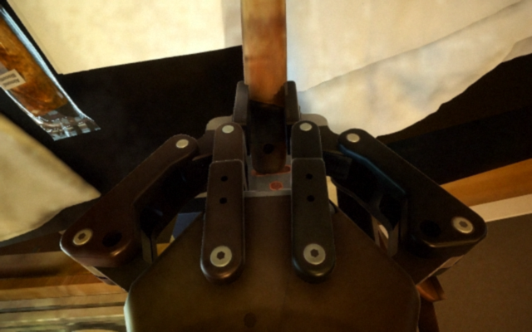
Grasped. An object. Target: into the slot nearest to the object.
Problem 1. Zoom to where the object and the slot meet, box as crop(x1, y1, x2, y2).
crop(210, 30, 380, 200)
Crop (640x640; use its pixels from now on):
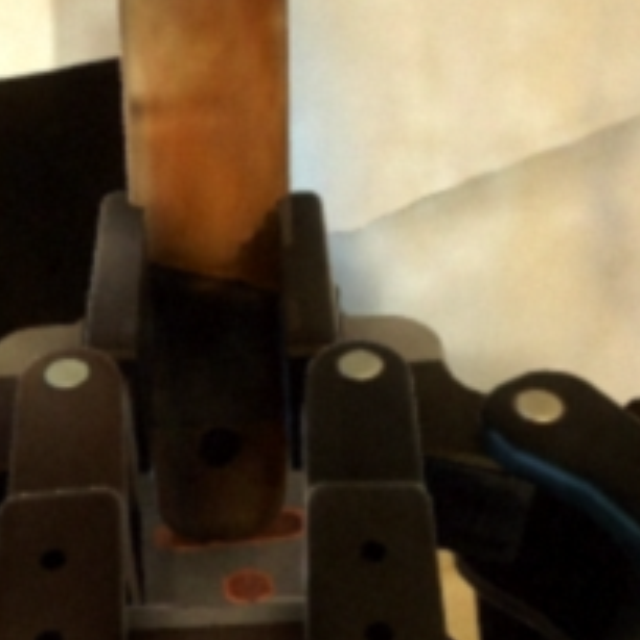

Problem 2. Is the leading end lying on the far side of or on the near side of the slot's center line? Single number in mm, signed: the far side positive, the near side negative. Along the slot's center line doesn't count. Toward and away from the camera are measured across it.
-2.2

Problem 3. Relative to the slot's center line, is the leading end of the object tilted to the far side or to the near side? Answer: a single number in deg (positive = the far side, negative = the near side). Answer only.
-1

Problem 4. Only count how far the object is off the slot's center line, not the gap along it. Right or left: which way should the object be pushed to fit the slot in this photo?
It should be pushed to the right.

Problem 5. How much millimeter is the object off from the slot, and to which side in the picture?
2.5 mm to the left

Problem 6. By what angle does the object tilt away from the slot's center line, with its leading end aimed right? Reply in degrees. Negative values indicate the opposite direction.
0

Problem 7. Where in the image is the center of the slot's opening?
[236, 527]

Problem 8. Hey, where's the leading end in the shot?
[221, 530]

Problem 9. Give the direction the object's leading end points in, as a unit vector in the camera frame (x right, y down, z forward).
[0.04, 0.78, 0.62]

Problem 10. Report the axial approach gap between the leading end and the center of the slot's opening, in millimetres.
1.4

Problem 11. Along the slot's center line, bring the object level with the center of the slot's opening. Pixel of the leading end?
[222, 536]

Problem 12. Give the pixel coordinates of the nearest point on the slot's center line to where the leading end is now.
[235, 521]

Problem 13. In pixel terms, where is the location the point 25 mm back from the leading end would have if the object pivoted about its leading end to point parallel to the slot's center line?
[216, 414]
